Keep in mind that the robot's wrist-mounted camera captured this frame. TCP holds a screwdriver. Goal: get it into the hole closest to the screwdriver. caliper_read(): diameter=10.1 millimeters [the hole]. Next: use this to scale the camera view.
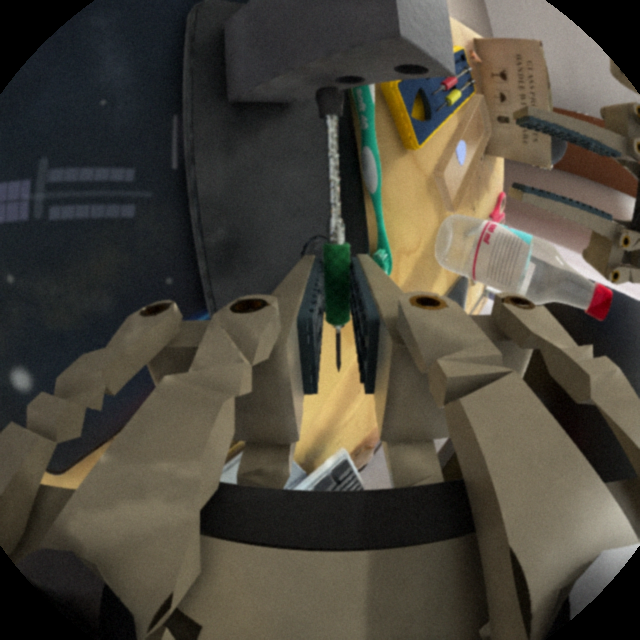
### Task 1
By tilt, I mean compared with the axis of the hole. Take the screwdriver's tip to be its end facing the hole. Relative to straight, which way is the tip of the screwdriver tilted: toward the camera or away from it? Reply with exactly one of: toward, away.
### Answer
away

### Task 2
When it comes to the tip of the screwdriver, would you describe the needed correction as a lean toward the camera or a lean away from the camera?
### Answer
Toward

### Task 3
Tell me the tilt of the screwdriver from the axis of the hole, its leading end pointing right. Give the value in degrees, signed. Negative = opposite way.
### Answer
-0.2

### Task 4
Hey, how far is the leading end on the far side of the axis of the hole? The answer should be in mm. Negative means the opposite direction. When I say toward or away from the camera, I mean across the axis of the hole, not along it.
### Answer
-2.8

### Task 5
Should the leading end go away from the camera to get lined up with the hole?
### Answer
yes
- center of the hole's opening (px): [350, 79]
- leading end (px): [329, 90]
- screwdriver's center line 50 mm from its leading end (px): [335, 231]
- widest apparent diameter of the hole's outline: 30 px
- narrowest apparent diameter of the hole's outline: 8 px
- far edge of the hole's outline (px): [349, 83]
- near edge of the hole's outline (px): [350, 75]
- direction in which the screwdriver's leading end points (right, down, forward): [-0.05, -0.89, -0.46]

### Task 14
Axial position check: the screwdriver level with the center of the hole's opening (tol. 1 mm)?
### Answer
no
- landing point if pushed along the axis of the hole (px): [328, 78]
